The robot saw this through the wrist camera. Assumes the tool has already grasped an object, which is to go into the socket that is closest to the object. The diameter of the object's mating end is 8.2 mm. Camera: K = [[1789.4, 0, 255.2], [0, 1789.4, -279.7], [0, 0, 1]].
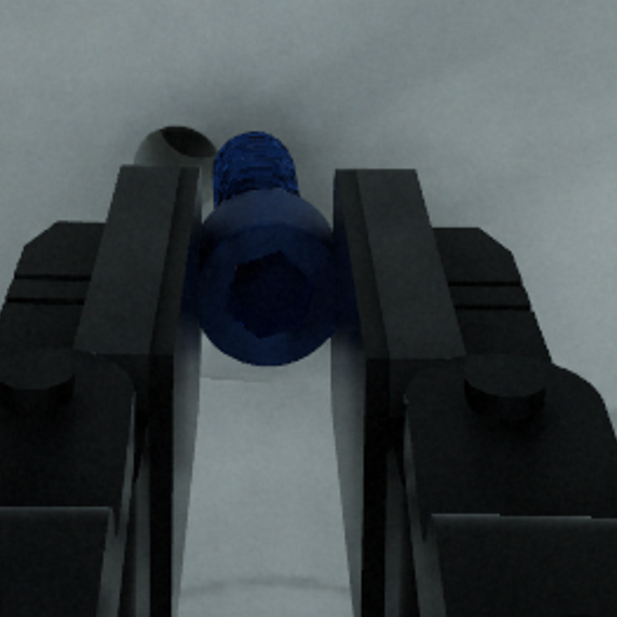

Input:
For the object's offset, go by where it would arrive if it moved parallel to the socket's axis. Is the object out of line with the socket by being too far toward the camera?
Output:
Yes

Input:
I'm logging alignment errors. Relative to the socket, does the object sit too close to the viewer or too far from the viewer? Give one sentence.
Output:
It sits too close to the viewer.

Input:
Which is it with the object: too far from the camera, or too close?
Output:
Too close to the camera, 4.7 mm.

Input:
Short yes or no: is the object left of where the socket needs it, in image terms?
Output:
No

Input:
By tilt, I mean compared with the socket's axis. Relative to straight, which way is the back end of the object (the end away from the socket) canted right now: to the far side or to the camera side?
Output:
Camera side

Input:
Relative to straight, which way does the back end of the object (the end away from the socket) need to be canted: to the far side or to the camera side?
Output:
Far side

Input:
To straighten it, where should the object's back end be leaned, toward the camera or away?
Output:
It should be leaned away from the camera.

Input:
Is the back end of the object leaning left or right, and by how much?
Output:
Right, 9°
